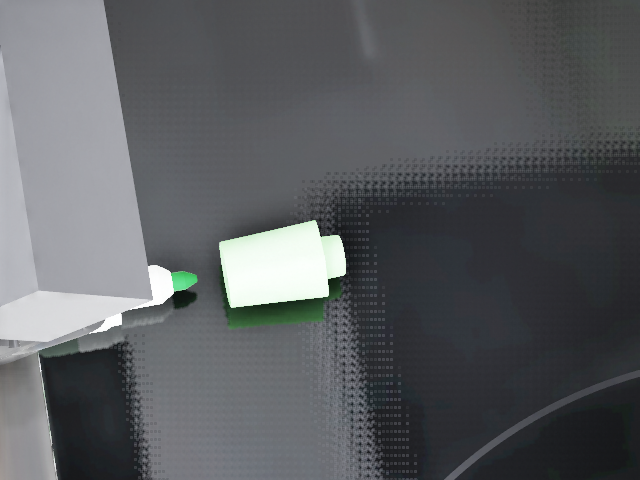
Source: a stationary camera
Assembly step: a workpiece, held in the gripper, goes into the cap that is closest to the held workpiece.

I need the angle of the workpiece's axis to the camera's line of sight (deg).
87

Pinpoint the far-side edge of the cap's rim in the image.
(223, 275)

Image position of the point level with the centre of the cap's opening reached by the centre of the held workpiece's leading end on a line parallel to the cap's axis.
(224, 273)

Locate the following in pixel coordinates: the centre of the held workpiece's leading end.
(197, 278)

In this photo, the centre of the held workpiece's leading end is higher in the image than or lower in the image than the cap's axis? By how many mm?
0 mm

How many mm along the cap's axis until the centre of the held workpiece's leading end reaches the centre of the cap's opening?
7 mm

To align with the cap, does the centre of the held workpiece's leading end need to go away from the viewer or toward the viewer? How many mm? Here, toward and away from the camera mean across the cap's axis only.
Can't tell exactly from this view: probably between 16 mm toward and 1 mm away. I'd look again from closer, or from another side.

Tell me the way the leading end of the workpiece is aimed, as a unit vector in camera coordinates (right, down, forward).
[0.98, -0.16, 0.11]

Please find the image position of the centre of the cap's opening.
(225, 274)

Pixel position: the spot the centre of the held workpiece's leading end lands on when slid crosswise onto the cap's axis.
(197, 279)

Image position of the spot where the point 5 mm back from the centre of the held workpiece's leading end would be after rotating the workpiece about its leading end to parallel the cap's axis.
(176, 281)
